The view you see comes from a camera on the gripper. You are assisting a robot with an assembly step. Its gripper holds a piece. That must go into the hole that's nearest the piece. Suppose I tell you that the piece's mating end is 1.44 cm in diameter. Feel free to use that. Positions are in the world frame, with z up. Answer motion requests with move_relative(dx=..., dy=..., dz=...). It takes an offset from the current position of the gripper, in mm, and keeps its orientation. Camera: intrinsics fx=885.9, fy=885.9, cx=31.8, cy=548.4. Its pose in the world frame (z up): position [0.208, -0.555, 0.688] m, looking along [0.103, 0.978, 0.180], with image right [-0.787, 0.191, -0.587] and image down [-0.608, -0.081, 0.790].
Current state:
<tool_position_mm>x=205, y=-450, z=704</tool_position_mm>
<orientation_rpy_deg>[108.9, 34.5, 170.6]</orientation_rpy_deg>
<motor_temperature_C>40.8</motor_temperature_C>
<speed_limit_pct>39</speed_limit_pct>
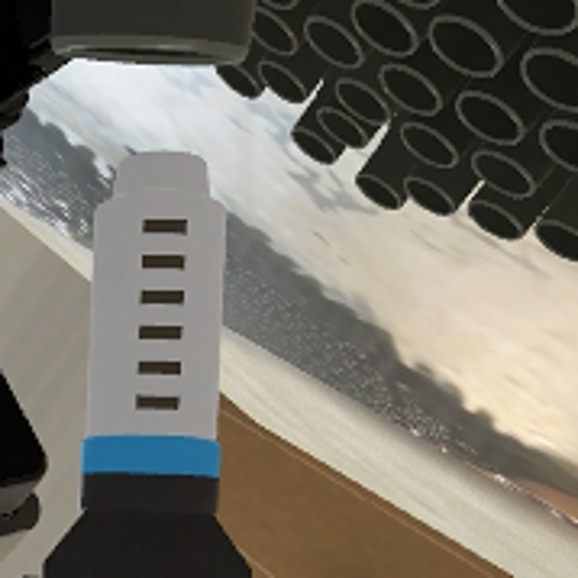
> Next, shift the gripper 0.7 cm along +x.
move_relative(dx=7, dy=0, dz=0)

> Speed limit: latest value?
39%
